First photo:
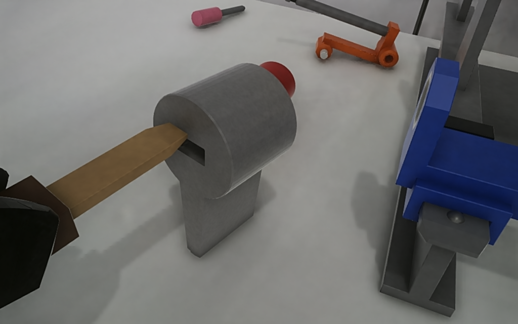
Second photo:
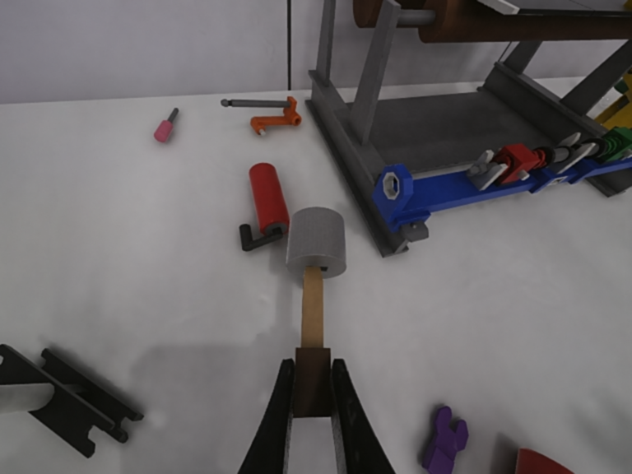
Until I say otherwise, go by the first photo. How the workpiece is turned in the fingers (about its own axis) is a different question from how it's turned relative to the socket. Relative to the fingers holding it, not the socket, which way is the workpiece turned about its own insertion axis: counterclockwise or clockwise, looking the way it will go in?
Clockwise
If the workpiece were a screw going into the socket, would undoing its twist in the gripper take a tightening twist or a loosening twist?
It would take a loosening twist of 6 degrees.
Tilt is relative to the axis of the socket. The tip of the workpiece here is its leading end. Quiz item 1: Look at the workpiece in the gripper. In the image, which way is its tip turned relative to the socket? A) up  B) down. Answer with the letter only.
A
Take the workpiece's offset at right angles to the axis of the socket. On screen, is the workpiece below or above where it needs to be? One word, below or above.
above
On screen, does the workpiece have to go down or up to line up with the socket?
Down
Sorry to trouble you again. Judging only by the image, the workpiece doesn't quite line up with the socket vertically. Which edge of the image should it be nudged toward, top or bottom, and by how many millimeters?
Bottom, 7.6 mm
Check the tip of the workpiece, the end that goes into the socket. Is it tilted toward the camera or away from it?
Toward the camera
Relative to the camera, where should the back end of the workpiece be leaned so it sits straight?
Toward the camera
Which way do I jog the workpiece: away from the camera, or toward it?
away
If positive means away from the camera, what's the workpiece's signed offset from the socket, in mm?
-3.2 mm
